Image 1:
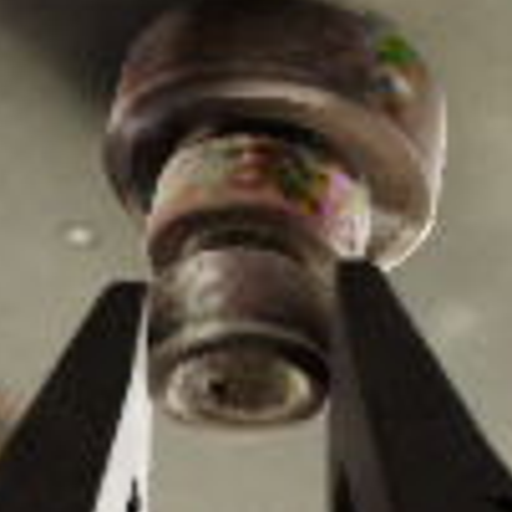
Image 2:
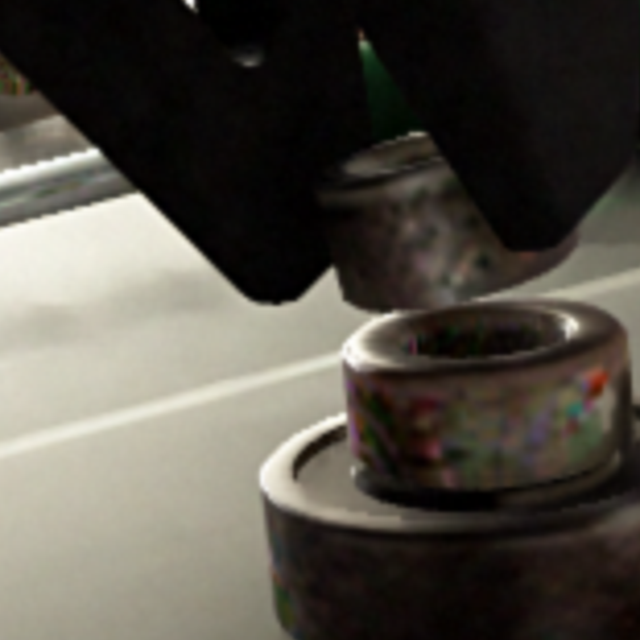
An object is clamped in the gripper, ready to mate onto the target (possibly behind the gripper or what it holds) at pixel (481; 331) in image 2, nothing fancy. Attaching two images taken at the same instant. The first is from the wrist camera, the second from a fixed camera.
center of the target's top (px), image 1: (249, 273)
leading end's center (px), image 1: (240, 301)
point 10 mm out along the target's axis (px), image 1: (228, 372)
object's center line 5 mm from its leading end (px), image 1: (239, 351)
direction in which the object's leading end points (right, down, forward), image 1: [0.00, -0.72, 0.70]
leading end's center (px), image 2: (462, 277)
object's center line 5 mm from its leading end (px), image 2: (443, 205)
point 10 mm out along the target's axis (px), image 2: (468, 184)
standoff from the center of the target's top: 4 mm
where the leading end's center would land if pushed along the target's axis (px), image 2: (468, 339)
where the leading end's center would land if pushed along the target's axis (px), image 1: (248, 260)

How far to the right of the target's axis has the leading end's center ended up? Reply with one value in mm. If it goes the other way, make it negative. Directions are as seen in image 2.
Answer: -1

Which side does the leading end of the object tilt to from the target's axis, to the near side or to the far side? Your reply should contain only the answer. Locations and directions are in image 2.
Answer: near side

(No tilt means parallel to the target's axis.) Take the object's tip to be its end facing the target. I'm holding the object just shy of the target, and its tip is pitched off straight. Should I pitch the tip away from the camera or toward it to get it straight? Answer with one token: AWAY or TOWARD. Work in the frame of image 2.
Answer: AWAY

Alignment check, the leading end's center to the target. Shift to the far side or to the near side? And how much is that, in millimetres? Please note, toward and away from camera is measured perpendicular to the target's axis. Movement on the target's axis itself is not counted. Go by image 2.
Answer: 2 mm to the far side

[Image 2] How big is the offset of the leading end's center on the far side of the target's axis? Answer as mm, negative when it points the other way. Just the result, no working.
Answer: -2

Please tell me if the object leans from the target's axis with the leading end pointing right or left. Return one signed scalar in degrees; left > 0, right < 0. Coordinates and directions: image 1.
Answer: 9

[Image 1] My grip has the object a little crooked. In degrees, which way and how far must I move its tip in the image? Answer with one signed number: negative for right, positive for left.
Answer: -9°

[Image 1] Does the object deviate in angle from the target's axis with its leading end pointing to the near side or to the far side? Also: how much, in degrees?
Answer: 3 degrees to the far side

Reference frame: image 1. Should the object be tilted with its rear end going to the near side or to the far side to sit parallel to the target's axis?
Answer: far side

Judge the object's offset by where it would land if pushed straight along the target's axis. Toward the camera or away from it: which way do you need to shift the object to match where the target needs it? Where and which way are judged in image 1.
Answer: Away

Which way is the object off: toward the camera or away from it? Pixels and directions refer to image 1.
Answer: Toward the camera, 2 mm.
